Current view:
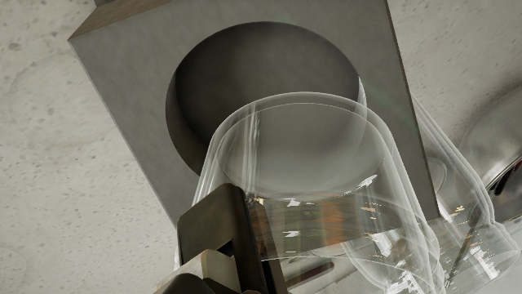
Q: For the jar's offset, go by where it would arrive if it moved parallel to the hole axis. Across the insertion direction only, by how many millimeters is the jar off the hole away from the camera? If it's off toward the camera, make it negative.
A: +5.2 mm
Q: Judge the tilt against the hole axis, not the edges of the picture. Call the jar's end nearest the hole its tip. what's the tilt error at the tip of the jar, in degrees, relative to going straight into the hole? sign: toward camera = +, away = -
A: +20°
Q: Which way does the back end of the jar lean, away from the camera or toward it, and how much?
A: Away from the camera, 20 degrees.
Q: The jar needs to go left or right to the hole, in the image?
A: Left
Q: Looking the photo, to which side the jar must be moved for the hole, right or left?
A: Left
